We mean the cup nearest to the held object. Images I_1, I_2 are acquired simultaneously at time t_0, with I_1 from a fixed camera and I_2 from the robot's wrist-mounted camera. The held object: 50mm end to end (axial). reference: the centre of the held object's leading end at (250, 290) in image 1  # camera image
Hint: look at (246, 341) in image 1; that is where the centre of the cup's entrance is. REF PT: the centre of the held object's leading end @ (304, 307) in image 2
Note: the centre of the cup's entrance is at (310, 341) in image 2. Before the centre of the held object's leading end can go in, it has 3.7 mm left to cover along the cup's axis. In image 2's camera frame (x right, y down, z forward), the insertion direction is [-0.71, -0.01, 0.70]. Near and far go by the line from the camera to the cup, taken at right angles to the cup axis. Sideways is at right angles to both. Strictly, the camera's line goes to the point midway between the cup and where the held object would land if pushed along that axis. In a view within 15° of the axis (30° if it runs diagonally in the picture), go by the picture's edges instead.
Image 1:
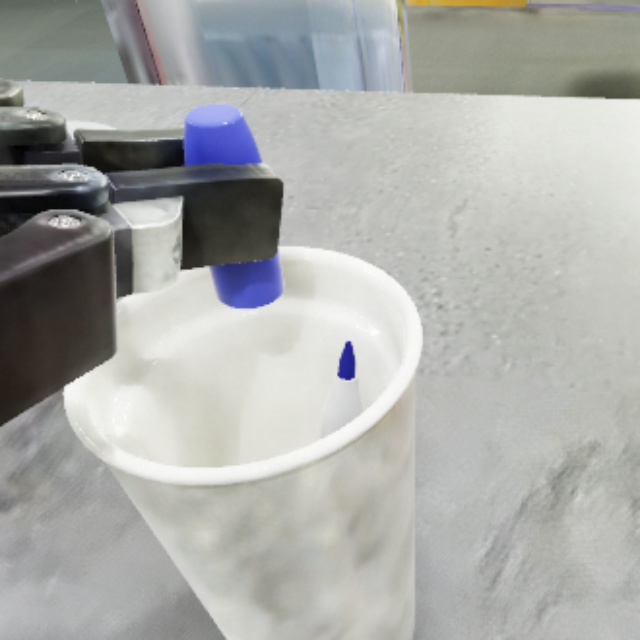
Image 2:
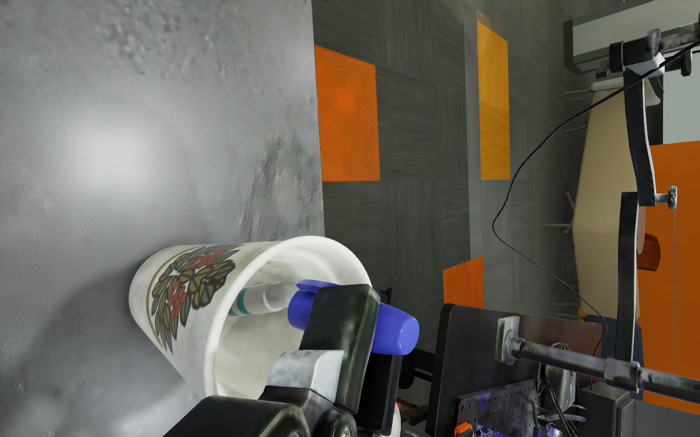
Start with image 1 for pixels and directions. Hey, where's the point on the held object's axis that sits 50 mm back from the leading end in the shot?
(213, 115)
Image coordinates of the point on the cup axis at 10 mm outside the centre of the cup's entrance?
(237, 310)
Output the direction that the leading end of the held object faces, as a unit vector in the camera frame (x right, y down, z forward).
[-0.01, 0.72, 0.70]
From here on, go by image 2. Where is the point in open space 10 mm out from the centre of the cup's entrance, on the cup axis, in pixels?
(325, 347)
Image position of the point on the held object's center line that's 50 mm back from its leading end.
(409, 336)
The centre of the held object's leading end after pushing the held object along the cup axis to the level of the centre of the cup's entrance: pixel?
(298, 306)
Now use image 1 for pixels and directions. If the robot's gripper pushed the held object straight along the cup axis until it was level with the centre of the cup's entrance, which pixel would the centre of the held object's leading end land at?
(253, 301)
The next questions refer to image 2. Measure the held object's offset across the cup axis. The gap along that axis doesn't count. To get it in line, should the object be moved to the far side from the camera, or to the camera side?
To the far side from the camera, 12.5 mm.
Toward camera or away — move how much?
12.5 mm away from the camera.
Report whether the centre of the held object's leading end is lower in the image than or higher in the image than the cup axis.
higher
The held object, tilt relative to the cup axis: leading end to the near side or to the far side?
near side
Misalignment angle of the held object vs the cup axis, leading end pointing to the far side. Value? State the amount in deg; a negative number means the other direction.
-4
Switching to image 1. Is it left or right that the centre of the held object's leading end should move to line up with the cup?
left
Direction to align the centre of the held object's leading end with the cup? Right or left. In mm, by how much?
left, 4.7 mm
